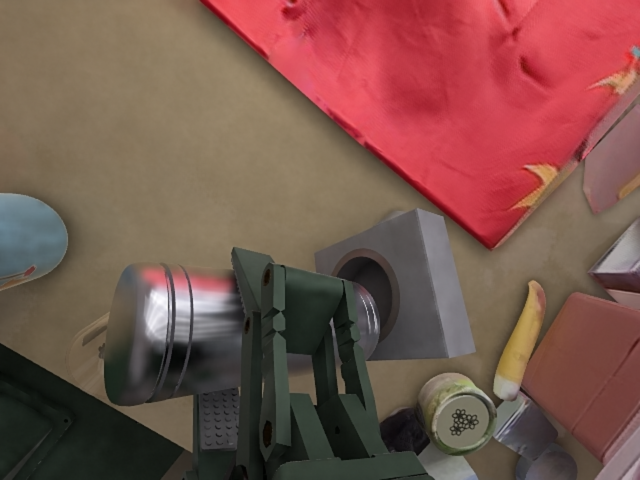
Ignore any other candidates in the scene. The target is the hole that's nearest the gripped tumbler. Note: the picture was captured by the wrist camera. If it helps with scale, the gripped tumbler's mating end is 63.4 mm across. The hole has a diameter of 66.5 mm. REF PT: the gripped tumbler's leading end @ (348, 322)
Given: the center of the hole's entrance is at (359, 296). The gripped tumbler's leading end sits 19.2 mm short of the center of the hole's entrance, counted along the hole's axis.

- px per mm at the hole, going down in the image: 1.2
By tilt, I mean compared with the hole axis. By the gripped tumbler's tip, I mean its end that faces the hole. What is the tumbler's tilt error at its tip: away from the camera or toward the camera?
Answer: The tip is off by 2° away from the camera.
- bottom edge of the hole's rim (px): (361, 338)
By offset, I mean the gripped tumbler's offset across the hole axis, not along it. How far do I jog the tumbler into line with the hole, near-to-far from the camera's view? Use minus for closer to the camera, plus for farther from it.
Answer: +5.0 mm
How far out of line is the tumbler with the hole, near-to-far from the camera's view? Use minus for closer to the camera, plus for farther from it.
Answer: -5.0 mm
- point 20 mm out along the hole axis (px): (342, 296)
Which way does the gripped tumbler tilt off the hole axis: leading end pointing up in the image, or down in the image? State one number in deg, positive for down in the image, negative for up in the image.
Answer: +1
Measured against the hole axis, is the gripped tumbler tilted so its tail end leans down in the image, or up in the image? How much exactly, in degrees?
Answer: 1° up
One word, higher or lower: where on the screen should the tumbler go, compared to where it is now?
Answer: higher
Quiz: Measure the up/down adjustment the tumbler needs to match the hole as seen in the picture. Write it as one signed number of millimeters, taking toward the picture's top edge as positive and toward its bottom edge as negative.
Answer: +20.1 mm
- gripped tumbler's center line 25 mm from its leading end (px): (324, 323)
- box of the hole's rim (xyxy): [332, 256, 392, 337]
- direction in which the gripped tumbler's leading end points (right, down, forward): [0.74, 0.15, 0.66]
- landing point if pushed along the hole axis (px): (365, 321)
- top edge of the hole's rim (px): (357, 256)
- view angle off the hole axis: 43°
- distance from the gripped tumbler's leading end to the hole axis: 20.7 mm
